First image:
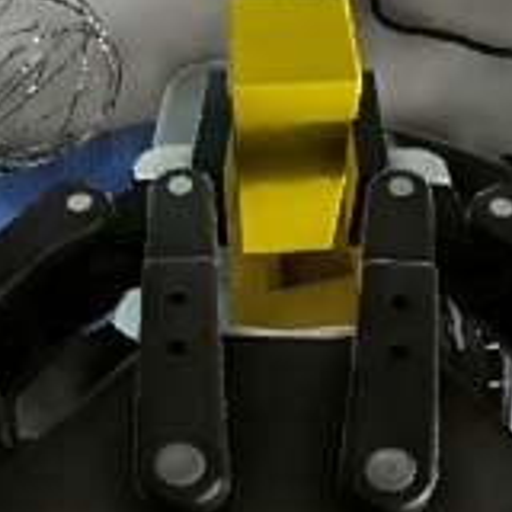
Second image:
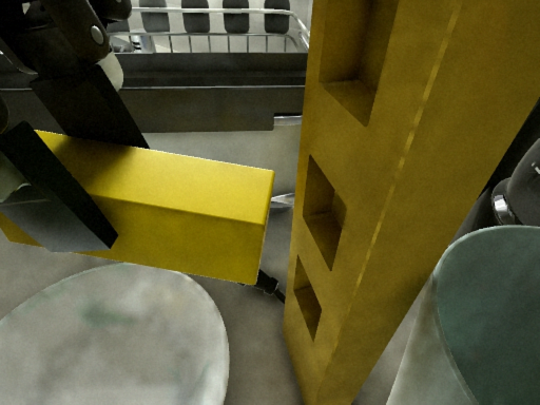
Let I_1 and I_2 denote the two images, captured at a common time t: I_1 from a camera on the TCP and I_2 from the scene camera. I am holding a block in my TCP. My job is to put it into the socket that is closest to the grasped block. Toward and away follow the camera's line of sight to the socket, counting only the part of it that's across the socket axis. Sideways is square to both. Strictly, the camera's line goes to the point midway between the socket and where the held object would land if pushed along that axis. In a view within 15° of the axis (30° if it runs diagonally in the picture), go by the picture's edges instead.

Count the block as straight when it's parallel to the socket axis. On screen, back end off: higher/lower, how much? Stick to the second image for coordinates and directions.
Higher, 20°
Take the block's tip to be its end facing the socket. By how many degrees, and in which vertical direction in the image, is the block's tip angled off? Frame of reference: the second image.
20° down
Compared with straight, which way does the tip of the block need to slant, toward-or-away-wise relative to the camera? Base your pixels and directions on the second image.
Away from the camera
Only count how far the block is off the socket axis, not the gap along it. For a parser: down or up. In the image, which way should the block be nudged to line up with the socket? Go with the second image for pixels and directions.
up
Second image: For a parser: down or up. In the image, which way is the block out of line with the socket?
down
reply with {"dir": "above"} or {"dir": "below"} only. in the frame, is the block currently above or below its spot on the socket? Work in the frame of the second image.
{"dir": "below"}
